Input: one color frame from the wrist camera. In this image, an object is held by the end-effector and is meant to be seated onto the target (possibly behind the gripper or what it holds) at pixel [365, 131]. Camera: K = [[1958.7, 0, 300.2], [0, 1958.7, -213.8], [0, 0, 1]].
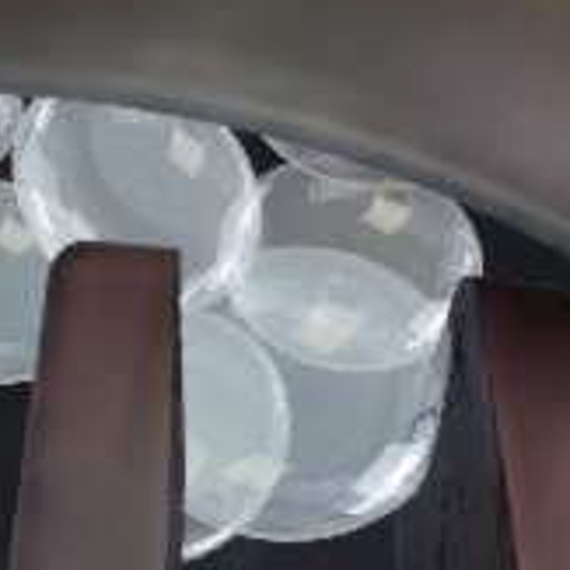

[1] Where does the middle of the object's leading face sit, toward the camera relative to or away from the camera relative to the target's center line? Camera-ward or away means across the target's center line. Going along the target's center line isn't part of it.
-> away
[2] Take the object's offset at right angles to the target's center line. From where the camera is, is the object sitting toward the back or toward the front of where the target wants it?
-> back
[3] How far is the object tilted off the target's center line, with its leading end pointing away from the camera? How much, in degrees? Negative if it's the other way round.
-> +8
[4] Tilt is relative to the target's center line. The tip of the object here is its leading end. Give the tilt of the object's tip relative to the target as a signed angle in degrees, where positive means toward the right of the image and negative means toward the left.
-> -9°
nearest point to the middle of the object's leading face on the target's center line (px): x=333, y=347
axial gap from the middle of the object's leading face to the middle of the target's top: 17.3 mm
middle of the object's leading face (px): x=290, y=349
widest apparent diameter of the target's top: 176 px
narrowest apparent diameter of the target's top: 125 px
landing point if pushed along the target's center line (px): x=326, y=133
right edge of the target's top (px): x=454, y=145
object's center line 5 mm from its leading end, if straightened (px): x=278, y=422
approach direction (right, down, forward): [0.13, -0.57, 0.81]
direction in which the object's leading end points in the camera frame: [-0.04, -0.47, 0.88]
